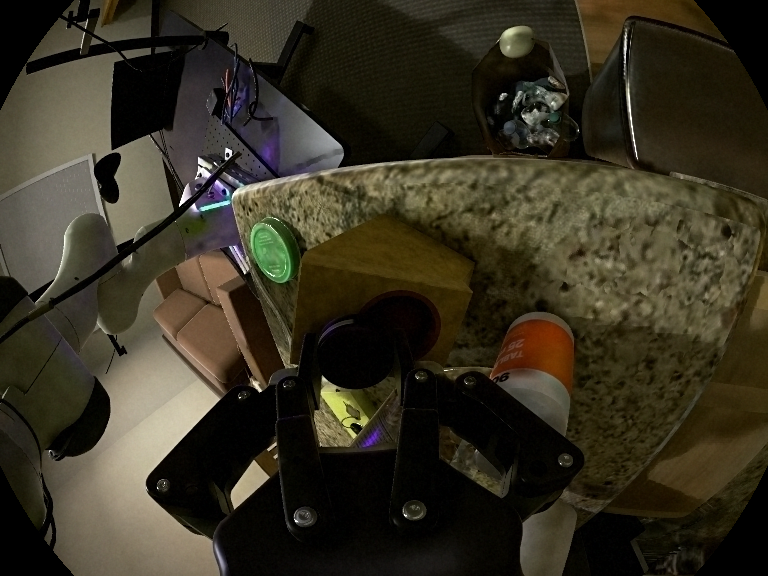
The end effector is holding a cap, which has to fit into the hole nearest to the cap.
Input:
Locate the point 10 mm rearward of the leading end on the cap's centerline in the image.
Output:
(355, 356)
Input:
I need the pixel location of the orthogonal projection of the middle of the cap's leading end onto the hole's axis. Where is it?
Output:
(398, 331)
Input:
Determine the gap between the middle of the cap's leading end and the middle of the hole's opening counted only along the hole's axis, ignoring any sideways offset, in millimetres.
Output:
0.6
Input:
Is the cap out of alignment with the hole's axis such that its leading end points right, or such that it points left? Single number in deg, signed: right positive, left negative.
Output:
0
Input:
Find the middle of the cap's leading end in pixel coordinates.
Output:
(355, 345)
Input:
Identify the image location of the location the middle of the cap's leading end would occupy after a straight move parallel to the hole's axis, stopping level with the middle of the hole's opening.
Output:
(355, 345)
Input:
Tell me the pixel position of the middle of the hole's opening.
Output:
(397, 331)
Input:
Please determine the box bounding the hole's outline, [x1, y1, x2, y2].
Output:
[358, 295, 435, 362]
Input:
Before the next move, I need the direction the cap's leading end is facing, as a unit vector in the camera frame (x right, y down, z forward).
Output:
[-0.11, -0.39, 0.91]
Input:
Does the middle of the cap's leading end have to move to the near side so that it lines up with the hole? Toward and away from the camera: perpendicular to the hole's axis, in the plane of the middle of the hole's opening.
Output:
Yes
